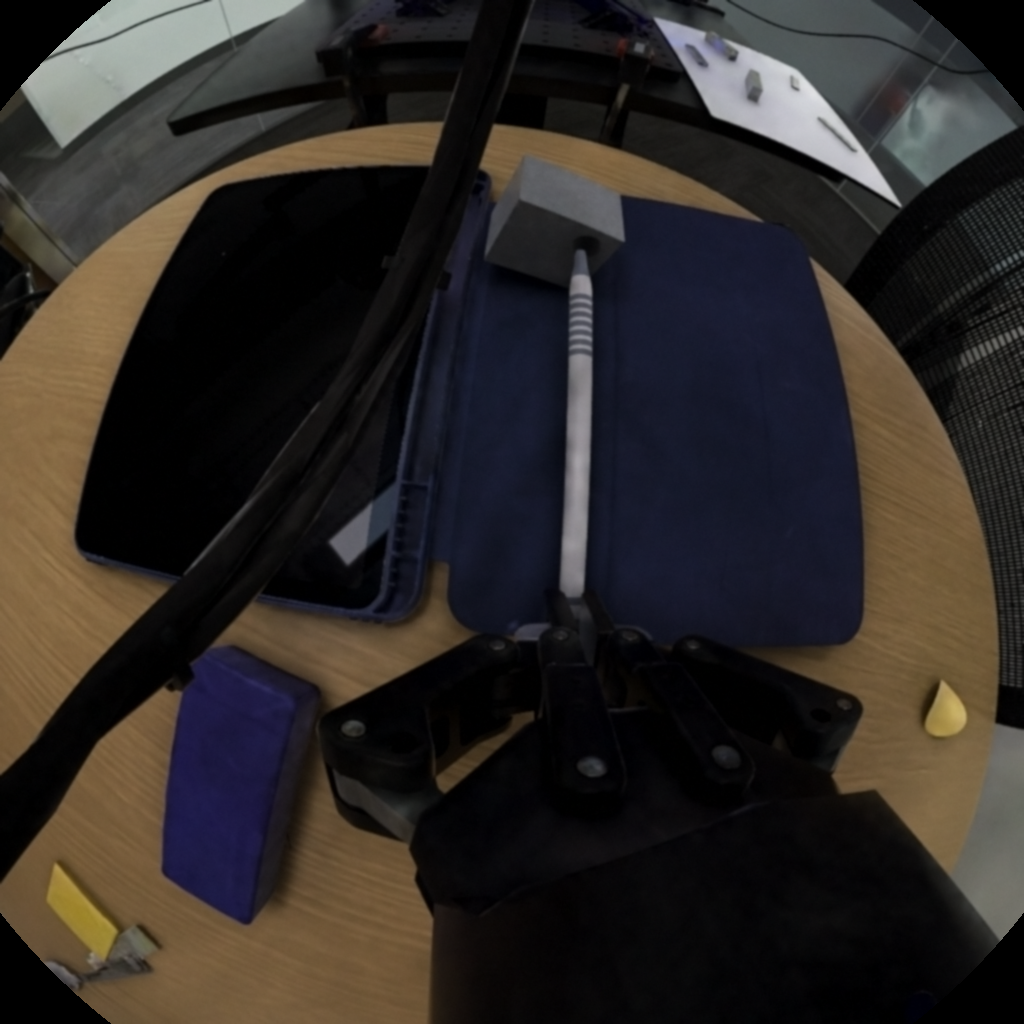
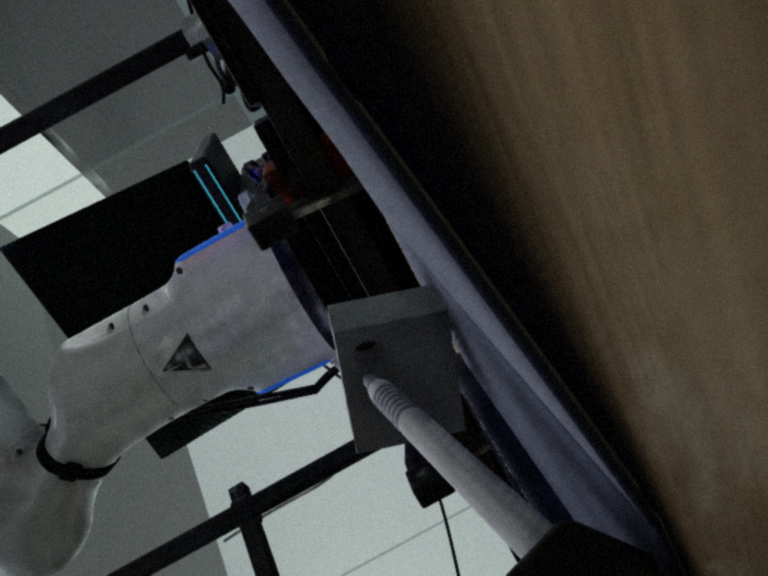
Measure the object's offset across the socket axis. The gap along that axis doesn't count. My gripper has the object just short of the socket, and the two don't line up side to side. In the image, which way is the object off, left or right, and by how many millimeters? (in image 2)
Left, 3.3 mm
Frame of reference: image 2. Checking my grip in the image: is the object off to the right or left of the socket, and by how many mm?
Left, 3.3 mm
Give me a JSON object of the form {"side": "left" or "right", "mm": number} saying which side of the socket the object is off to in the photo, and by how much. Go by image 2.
{"side": "left", "mm": 3.3}
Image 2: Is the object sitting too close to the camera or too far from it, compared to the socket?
Too far
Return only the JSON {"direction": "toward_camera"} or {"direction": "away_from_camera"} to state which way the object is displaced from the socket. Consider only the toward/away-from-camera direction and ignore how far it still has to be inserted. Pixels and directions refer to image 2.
{"direction": "away_from_camera"}
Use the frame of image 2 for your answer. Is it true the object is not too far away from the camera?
No
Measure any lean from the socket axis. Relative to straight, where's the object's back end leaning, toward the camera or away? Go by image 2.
It's leaning toward the camera.
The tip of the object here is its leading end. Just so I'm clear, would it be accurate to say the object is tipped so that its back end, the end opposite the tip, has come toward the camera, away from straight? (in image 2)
Yes
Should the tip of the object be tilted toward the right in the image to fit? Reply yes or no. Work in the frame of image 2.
yes
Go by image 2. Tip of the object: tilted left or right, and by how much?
Left by 10°
